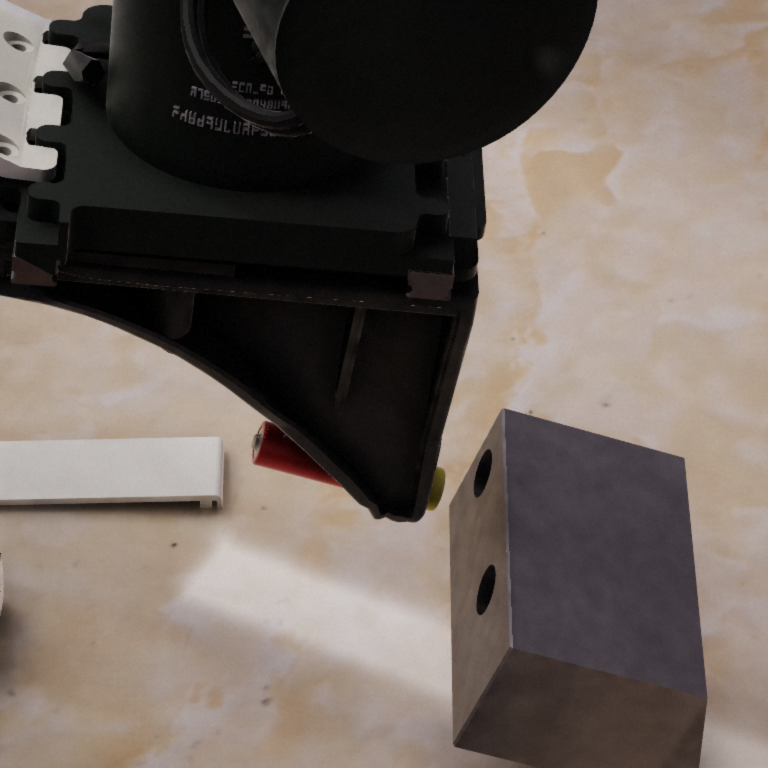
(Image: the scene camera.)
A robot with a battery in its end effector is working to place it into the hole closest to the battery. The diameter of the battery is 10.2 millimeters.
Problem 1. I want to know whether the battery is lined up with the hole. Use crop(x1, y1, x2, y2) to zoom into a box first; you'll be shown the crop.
crop(360, 410, 530, 580)
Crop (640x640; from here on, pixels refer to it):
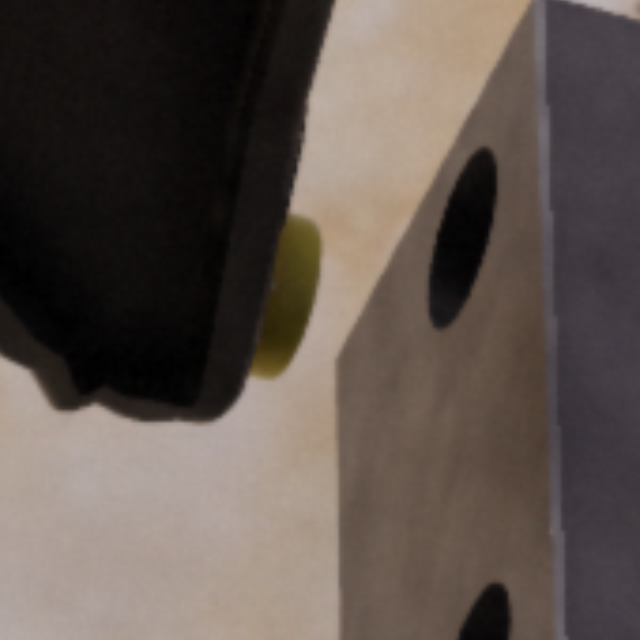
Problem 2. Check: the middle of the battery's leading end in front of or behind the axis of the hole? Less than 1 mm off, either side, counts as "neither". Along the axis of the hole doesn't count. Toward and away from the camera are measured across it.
In front
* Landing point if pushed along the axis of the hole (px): (449, 342)
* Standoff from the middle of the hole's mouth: 9.7 mm
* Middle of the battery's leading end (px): (299, 302)
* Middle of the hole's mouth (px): (462, 238)
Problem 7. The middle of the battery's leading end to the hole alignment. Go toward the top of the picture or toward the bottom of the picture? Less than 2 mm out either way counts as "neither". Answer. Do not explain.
Up
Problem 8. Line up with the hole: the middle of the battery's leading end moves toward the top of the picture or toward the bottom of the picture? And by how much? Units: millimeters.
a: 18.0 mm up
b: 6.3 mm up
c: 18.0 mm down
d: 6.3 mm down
b
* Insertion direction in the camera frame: [0.94, 0.26, 0.23]
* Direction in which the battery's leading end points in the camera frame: [0.94, 0.26, 0.23]
